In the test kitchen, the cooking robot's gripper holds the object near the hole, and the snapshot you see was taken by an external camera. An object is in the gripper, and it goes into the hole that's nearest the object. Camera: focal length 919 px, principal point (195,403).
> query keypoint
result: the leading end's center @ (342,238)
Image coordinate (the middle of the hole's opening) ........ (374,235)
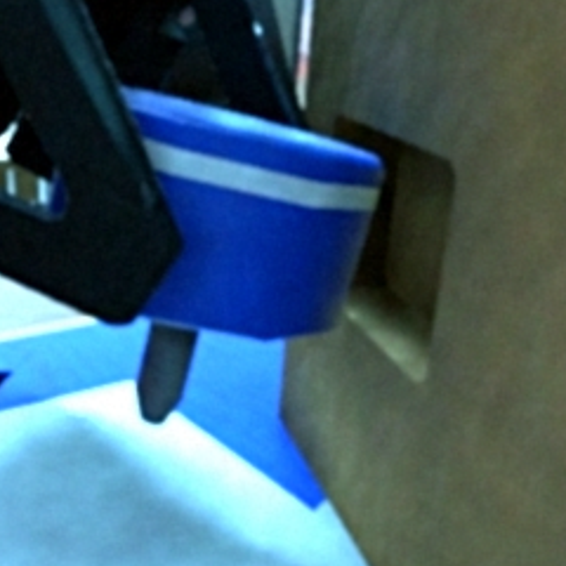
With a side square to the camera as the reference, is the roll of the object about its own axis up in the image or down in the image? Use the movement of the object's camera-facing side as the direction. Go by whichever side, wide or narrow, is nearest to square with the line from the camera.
down
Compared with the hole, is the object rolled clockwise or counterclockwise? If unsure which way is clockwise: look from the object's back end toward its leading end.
counterclockwise
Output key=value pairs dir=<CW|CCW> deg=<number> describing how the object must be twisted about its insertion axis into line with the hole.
dir=CW deg=3
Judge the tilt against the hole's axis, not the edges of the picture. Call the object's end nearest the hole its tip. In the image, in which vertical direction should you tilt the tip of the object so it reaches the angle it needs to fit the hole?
Up
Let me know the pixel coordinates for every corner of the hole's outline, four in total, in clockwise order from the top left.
(335,111), (458,163), (423,390), (317,284)
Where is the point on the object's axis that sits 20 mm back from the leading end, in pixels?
(217,209)
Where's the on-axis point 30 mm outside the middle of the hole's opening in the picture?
(181,237)
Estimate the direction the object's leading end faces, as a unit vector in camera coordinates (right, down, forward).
[0.96, 0.17, 0.22]
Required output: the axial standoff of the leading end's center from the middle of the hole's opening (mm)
5
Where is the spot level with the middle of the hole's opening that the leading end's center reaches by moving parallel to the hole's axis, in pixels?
(374,237)
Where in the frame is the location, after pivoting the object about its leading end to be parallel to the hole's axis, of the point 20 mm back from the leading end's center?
(214,239)
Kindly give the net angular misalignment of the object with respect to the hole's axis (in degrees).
12
